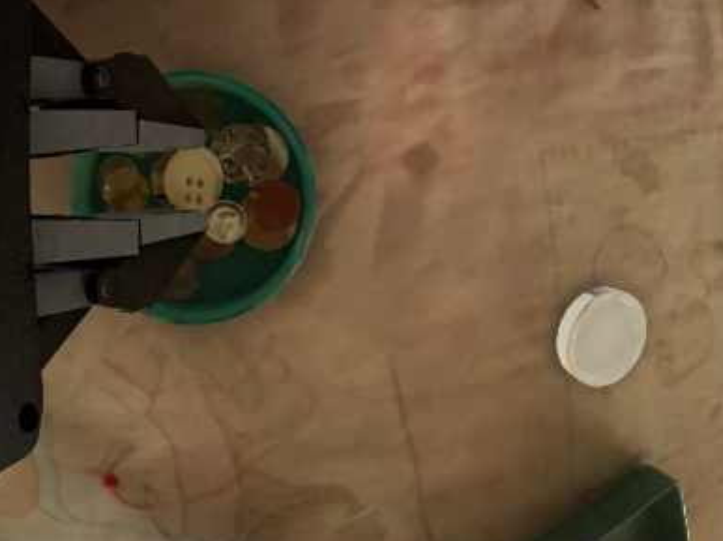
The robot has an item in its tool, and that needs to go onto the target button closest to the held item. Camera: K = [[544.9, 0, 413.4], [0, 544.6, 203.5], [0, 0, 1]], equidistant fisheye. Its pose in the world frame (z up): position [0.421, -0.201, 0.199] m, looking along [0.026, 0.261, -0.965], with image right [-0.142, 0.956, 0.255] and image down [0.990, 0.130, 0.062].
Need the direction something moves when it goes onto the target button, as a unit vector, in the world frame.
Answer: [0.00, 0.00, -1.00]
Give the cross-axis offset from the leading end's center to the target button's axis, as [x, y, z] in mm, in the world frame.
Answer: [1.8, -8.9, 0.0]
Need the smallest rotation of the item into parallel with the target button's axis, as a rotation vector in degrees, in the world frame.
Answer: [-12, -1, 0]
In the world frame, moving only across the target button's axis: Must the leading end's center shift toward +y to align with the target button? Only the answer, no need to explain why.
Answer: no
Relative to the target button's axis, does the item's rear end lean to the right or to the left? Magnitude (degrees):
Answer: Unclear from this view: somewhere between 45.0 degrees left and 5.0 degrees left. I'd look again from closer, or from another side.
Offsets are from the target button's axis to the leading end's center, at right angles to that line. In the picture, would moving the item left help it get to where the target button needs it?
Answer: Yes
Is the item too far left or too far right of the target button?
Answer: right
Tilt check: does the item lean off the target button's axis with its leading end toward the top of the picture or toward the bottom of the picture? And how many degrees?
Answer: Hard to tell from this view: somewhere between 21.0 degrees up and 17.0 degrees down. I'd look again from closer, or from another side.
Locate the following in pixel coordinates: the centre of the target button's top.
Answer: (181, 180)
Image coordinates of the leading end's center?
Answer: (195, 180)
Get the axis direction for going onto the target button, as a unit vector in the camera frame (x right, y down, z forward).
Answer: [-0.26, -0.06, 0.96]
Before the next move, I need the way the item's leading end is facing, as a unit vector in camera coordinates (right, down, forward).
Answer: [-0.05, -0.05, 1.00]
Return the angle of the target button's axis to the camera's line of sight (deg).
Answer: 9.7 degrees
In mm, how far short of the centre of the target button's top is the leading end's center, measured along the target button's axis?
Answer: Unclear when looking along the axis: roughly 10 to 31 mm. A side view would help.
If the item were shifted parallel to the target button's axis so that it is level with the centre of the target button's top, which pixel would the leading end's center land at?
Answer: (206, 178)
